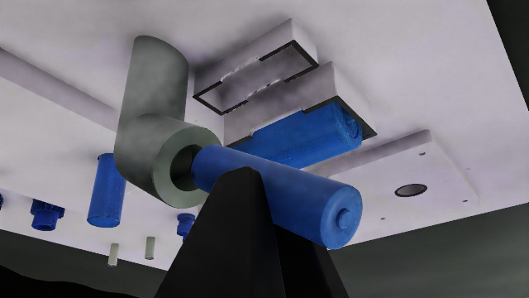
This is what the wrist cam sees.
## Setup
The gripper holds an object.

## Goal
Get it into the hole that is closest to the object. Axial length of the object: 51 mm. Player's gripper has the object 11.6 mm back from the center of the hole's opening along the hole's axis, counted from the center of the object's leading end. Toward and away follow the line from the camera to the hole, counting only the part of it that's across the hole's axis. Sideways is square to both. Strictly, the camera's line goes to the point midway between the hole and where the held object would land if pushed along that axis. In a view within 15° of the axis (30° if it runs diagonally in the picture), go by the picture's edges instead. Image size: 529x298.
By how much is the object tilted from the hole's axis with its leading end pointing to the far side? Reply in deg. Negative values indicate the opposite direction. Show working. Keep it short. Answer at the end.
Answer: If it were straight, the object would be seen about 38° from end-on
It's seen about 37° from end-on
Its tail end leans 38 - 37 = 1° to the near side, so its leading end points to the far side
So: +1
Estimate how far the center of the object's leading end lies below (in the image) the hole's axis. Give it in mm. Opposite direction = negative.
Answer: -2.6
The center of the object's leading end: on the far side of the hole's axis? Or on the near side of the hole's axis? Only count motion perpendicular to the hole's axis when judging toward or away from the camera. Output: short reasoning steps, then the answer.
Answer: Leading end at (210, 167), hole at (191, 168)
Gap along the axis ≈ 11.6 mm
Pushed straight in, it lands at (189, 158)
Its miss has a component of 5.4 px to the near side
Scale that way ≈ 2.55 px/mm
Offset = 5.4 / 2.55 = 2.1 mm
So: near side
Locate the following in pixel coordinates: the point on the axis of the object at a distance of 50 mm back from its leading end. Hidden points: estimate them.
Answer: (342, 217)
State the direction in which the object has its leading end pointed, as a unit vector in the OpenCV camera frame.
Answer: [-0.66, -0.18, 0.73]
